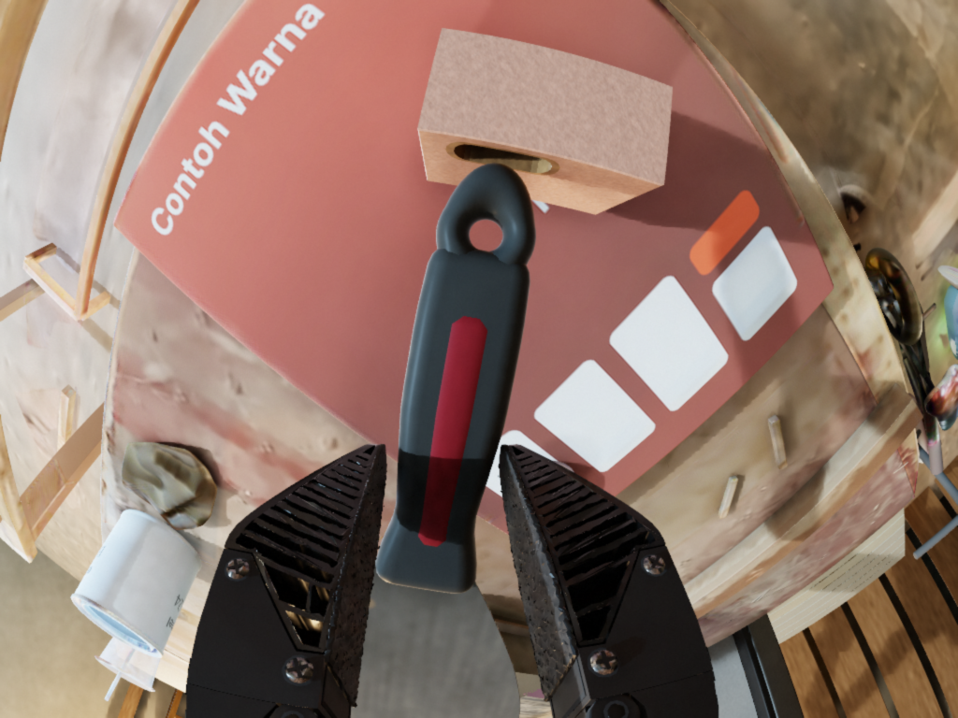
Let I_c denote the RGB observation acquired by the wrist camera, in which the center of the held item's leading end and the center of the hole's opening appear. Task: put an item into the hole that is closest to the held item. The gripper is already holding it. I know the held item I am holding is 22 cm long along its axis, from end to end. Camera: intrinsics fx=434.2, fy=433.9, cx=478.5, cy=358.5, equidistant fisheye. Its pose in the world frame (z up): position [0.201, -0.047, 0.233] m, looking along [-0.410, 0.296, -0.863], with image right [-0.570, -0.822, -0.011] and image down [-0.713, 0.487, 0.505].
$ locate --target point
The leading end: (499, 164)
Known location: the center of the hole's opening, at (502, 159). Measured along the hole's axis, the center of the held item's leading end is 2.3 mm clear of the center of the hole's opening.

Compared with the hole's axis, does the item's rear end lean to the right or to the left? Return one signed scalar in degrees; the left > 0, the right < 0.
0
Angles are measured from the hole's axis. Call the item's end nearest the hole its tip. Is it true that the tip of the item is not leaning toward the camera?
Yes
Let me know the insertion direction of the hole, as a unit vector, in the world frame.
[0.66, -0.66, -0.36]
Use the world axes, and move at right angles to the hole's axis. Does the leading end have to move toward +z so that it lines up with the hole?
No
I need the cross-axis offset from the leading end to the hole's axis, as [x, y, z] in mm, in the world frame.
[-0.9, 0.0, -1.7]
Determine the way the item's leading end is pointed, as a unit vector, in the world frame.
[0.64, -0.65, -0.40]
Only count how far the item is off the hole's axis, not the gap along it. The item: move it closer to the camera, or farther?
Farther
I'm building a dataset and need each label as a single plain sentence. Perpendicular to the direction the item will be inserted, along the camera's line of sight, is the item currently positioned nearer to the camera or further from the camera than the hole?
It is positioned nearer to the camera.
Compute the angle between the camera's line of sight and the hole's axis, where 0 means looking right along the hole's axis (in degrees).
72 degrees
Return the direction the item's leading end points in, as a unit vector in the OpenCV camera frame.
[0.18, -0.98, -0.11]
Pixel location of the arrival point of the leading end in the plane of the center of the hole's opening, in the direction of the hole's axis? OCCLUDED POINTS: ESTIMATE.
(500, 156)
